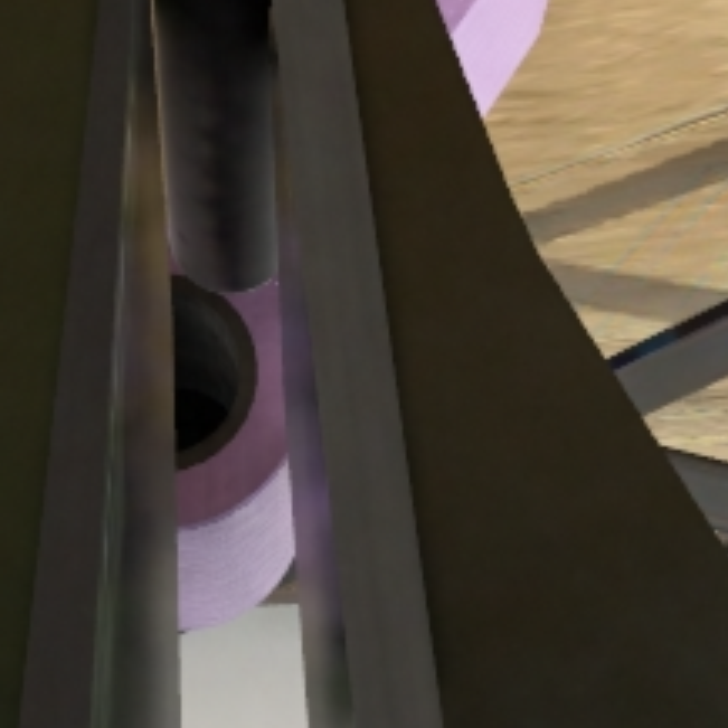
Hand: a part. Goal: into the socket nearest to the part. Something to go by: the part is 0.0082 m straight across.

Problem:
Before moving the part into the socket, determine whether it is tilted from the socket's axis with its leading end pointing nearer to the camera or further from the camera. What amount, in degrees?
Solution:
Nearer, 12°

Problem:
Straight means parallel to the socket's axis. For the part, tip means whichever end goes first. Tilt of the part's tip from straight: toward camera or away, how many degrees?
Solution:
Toward, 12°

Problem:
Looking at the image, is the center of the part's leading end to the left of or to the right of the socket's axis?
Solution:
Right

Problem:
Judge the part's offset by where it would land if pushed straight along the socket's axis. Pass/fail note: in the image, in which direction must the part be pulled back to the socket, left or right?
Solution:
Left

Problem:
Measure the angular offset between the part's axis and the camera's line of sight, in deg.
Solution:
33°

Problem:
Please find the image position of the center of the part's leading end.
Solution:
(230, 246)

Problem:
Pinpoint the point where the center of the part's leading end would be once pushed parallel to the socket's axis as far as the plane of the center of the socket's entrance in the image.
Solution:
(235, 316)

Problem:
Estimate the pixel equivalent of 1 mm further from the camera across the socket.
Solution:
13.7

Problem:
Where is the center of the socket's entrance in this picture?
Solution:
(159, 369)

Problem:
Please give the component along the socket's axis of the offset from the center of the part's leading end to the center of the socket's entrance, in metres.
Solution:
0.0146 m

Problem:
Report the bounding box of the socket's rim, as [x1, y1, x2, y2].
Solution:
[79, 289, 240, 454]

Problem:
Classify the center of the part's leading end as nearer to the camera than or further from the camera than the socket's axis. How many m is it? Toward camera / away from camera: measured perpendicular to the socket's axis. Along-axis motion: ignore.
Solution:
Further, 0.0032 m

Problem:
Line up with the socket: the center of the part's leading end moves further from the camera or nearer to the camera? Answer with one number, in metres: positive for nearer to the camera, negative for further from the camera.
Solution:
0.0032

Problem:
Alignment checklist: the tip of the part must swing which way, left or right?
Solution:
right
